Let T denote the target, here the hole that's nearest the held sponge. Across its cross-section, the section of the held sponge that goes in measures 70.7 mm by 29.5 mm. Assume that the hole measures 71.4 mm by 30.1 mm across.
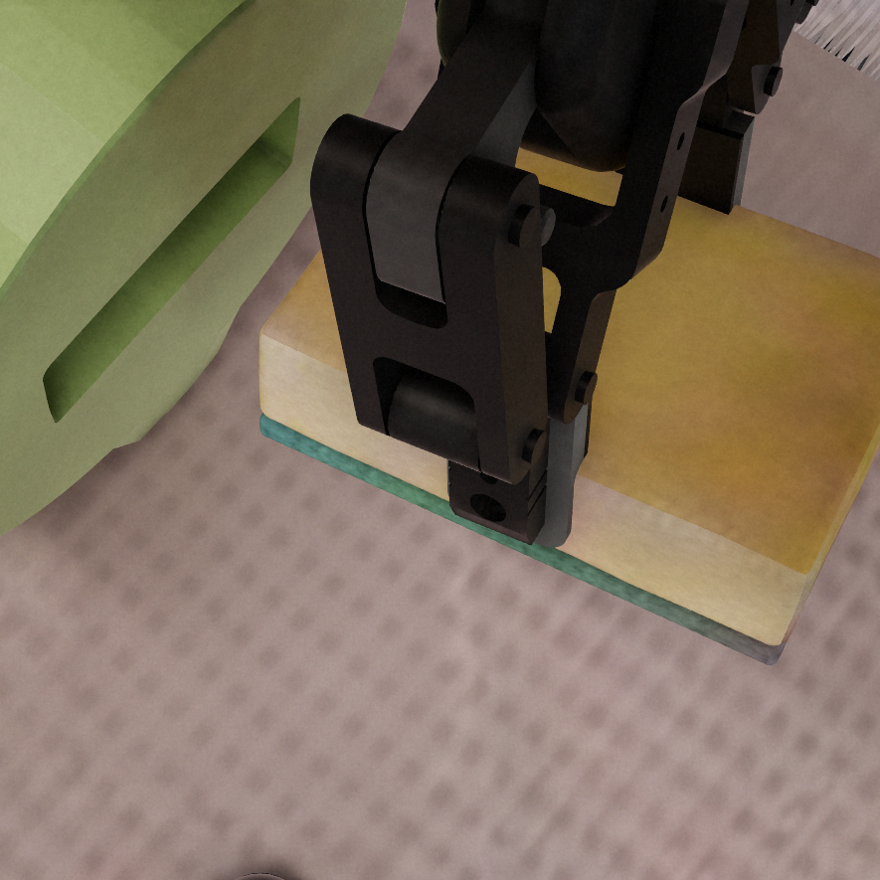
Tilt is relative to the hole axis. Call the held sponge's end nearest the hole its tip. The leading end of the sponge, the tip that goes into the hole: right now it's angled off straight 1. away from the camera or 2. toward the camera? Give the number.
1

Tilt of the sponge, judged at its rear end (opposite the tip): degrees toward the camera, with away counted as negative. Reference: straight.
9.9°

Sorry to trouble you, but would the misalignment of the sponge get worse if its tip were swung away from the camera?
Yes

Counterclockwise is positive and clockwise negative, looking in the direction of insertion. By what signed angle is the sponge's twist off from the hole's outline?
-14.7°

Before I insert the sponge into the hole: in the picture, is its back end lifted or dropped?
Lifted

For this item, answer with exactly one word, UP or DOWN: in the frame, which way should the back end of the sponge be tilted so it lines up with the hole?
DOWN

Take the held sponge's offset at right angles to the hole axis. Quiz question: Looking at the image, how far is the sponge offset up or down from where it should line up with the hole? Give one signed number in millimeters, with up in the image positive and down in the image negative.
+20 mm

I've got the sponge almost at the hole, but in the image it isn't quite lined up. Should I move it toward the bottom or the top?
bottom

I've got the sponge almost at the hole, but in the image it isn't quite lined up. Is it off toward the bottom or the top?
top

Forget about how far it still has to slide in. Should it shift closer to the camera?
Yes
